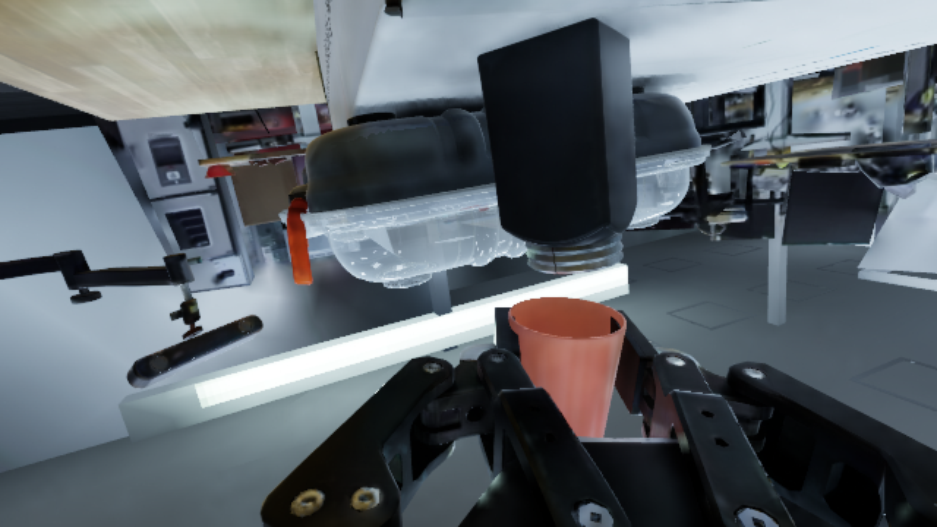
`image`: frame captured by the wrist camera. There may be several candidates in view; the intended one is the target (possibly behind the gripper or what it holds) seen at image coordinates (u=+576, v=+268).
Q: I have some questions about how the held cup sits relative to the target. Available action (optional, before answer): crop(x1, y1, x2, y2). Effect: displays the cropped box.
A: crop(430, 170, 680, 420)
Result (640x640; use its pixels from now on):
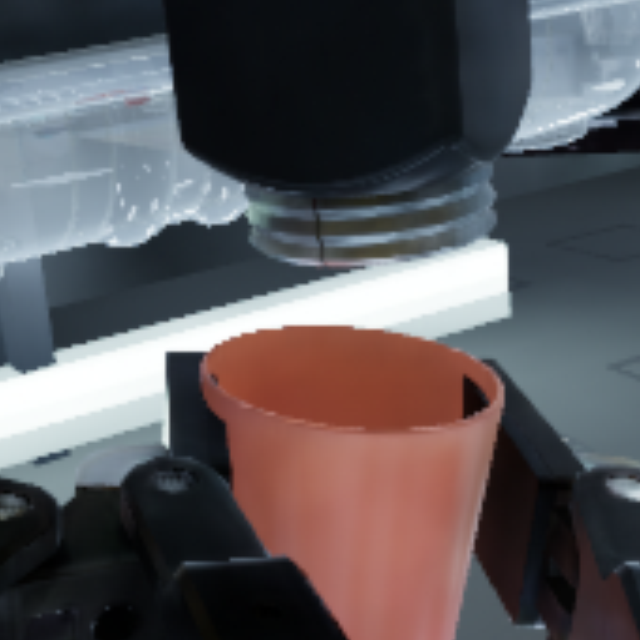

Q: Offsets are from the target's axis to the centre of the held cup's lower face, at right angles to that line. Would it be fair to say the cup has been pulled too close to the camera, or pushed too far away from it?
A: pushed

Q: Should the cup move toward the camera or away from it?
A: toward

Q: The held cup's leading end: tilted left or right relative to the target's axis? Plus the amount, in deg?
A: right, 8°

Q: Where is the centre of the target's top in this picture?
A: [374, 252]

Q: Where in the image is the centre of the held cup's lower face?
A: [348, 368]

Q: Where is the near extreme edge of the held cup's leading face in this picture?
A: [352, 426]

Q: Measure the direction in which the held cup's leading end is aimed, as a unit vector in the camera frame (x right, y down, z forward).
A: [0.00, -0.97, -0.23]

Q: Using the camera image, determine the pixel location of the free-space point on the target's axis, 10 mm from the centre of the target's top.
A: [381, 325]

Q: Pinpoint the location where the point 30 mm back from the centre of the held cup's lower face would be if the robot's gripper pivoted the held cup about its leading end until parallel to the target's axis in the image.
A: [368, 564]

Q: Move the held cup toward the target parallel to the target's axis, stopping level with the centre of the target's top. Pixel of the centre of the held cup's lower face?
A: [337, 249]
